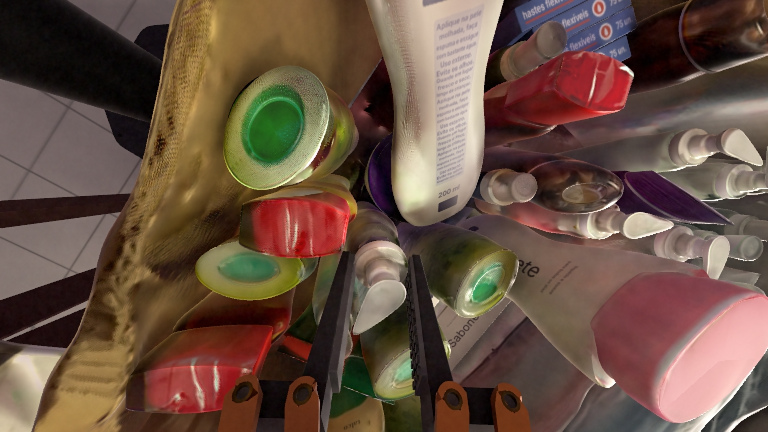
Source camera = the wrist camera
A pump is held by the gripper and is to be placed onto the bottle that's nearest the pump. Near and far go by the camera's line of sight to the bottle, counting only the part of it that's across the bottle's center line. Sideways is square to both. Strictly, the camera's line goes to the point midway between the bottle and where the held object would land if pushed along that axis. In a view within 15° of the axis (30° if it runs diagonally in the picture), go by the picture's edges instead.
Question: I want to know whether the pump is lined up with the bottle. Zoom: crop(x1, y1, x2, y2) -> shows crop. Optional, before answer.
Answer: crop(340, 230, 440, 330)
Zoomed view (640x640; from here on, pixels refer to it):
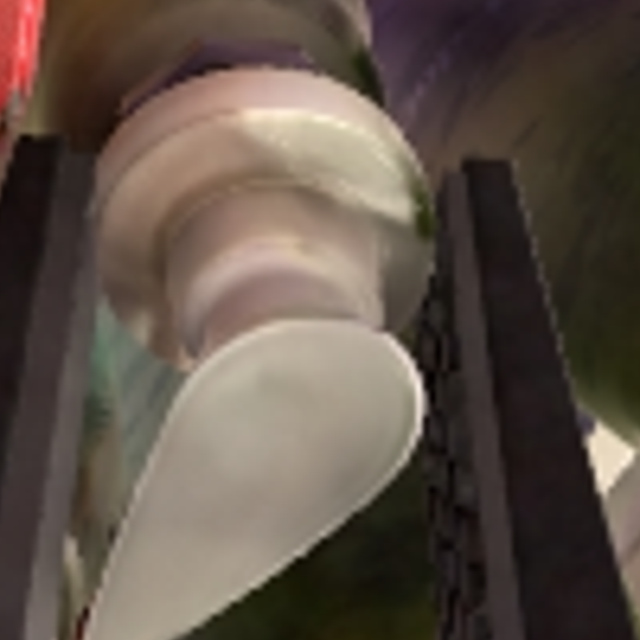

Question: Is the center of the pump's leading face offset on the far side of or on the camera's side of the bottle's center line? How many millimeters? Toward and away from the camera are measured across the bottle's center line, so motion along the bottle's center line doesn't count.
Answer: 0.6 mm to the camera's side

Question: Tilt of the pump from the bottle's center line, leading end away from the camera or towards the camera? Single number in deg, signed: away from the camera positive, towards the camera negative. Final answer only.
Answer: -16

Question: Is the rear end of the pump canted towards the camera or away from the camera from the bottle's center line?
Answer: Away

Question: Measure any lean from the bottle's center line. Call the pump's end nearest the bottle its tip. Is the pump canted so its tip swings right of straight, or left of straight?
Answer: Right

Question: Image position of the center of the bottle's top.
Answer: (241, 169)

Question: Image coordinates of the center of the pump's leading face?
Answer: (255, 204)

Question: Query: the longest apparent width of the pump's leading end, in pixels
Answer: 334

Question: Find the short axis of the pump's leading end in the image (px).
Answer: 267

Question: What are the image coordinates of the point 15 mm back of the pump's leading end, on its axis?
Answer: (266, 315)

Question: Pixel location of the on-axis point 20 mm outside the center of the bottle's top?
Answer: (269, 239)

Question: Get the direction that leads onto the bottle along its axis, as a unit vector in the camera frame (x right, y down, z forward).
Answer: [-0.15, -0.14, 0.98]

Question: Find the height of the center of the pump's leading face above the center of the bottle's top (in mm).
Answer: 12.3

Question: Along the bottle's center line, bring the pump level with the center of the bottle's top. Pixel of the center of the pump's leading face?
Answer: (239, 163)

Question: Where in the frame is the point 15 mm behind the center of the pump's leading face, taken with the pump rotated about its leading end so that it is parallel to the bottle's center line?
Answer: (279, 264)
